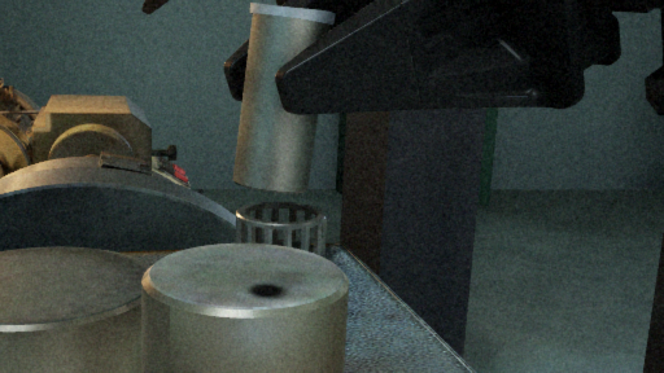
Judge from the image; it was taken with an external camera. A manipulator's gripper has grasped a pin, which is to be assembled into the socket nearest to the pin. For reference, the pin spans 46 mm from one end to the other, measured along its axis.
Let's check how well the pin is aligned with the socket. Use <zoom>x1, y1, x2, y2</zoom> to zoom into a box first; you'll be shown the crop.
<zoom>90, 0, 460, 370</zoom>
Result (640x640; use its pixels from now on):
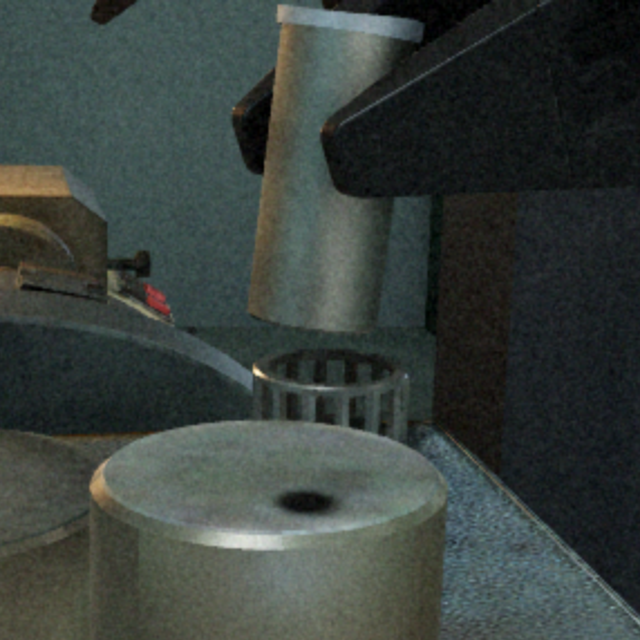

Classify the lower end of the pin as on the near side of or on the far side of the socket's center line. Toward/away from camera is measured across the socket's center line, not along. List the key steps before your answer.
Bottom at (312, 321), socket at (331, 366)
Gap along the axis ≈ 8.7 mm
Pushed straight in, it lands at (310, 376)
Its miss has a component of 10.3 px to the near side
Scale that way ≈ 1.65 px/mm
Offset = 10.3 / 1.65 = 6.2 mm
Final answer: Near side

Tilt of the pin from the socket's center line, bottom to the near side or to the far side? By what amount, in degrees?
Near side, 3°

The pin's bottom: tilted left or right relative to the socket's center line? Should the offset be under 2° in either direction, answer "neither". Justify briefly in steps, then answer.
Bottom at (312, 321)
30 mm back along its center line: (337, 122)
If it were straight, that would be at (318, 121)
The difference has a component of 18.9 px right
At about 6.81 px/mm, that's 18.9 / 6.81 = 2.8 mm
Its rear end leans asin(2.8 / 30) = 5° that way, so its bottom points left
Final answer: Left

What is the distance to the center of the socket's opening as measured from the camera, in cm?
21.0 cm

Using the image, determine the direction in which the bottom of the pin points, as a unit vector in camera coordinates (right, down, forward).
[-0.14, 0.98, 0.16]
